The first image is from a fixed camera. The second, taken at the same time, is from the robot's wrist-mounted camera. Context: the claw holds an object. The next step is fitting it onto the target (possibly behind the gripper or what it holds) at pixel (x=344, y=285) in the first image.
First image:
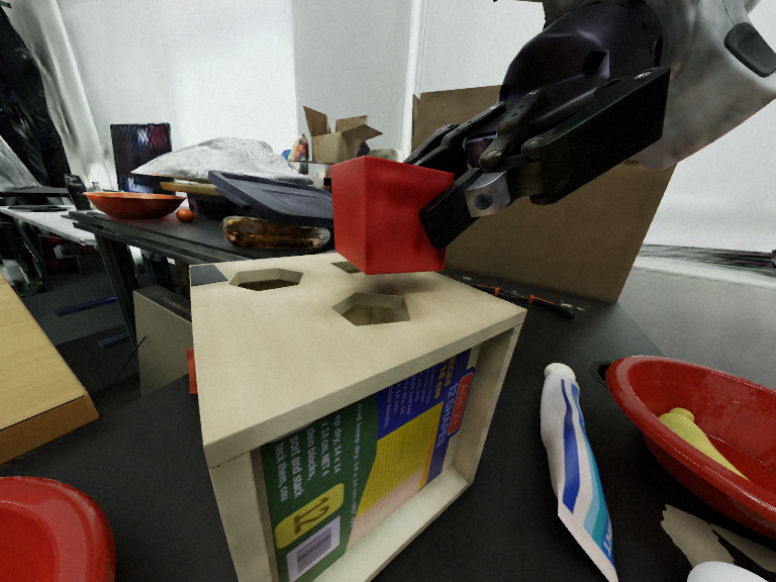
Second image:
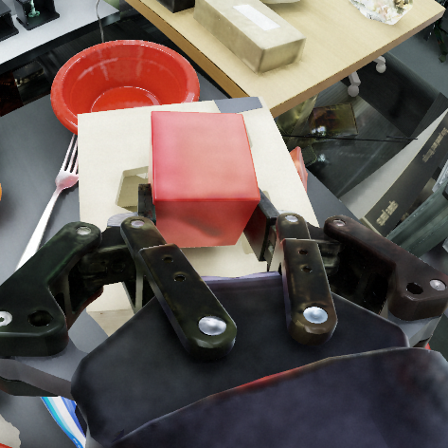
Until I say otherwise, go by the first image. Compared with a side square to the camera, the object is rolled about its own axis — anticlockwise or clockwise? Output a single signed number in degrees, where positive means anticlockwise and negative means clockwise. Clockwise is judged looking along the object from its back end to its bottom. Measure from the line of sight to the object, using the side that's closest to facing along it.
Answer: 31

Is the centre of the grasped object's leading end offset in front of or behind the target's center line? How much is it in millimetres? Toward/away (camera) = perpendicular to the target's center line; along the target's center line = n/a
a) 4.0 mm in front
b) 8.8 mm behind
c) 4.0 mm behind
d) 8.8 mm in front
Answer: c

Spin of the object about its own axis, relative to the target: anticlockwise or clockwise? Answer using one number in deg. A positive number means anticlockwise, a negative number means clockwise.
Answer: -7

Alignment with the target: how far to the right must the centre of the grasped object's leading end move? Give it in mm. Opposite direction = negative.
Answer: -23.3

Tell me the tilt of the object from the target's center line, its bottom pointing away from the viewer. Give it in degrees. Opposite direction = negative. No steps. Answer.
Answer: -1

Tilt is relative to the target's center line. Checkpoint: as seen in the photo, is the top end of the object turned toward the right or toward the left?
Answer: right

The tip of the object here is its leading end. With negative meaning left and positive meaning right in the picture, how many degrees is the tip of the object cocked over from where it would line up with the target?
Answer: -3°
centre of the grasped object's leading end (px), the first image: (387, 260)
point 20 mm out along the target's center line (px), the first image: (345, 250)
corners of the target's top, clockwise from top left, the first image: (186, 265), (377, 248), (531, 308), (200, 448)
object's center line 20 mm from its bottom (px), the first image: (391, 225)
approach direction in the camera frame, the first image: [-0.07, 0.93, 0.37]
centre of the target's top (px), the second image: (195, 185)
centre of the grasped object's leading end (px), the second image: (190, 207)
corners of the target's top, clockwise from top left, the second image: (76, 113), (262, 95), (335, 266), (84, 314)
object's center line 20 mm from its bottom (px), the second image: (194, 189)
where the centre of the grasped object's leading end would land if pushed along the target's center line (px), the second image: (187, 218)
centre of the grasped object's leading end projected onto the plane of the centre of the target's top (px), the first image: (385, 284)
